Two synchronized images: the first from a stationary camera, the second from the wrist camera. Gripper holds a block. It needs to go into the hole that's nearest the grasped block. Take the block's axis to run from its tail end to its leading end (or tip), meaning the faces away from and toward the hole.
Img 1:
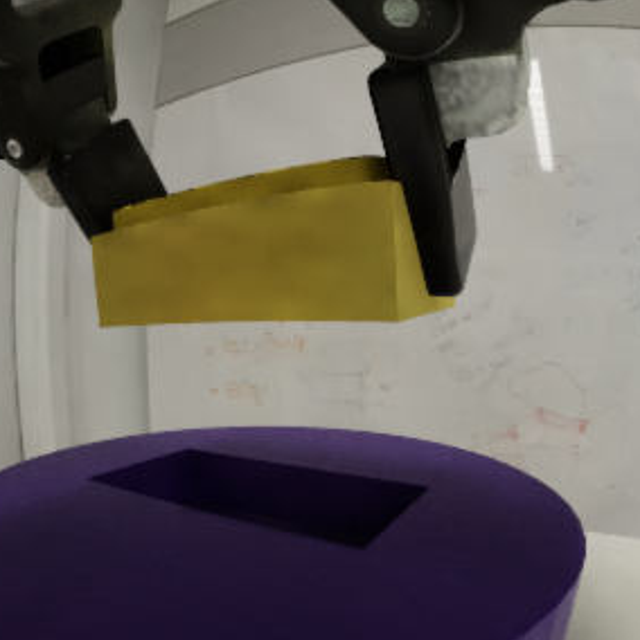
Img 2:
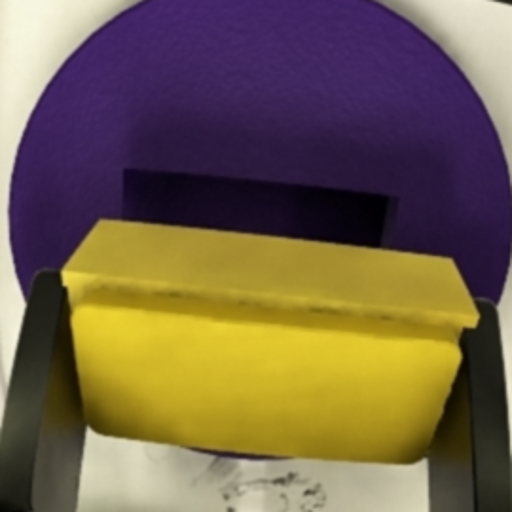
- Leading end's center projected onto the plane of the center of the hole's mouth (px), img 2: (274, 252)
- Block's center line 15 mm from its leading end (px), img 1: (263, 234)
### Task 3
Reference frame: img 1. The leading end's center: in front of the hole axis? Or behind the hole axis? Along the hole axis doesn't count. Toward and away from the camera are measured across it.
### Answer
In front
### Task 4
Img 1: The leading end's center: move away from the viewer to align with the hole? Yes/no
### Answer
Yes
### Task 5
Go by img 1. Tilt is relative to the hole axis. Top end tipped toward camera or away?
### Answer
toward
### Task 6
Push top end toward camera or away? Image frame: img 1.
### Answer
away
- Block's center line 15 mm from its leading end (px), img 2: (263, 362)
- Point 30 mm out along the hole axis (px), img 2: (242, 299)
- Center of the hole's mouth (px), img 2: (253, 249)
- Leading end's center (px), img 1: (268, 312)
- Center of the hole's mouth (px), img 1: (248, 484)
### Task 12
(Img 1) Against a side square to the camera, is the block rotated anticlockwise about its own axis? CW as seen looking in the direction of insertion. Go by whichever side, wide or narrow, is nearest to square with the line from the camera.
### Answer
No
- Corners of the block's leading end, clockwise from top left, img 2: (99, 218), (452, 258), (413, 392), (108, 361)
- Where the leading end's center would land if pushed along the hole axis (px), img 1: (269, 488)
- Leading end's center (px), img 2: (268, 313)
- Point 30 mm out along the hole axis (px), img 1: (246, 337)
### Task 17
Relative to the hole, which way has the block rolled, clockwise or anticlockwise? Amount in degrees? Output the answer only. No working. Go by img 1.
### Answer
Clockwise, 1 degree
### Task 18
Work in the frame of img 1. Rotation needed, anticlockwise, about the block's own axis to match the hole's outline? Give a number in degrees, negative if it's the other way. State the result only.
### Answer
1
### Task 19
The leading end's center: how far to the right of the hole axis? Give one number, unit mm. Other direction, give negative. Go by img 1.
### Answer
4.1
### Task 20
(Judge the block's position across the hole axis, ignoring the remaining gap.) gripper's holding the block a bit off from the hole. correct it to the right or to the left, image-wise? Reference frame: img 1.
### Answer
to the left
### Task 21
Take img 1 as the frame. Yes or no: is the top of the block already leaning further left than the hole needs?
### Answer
yes
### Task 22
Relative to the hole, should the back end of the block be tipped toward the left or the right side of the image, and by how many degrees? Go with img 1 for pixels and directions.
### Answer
Toward the right side, 4 degrees
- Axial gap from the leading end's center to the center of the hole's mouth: 34.9 mm
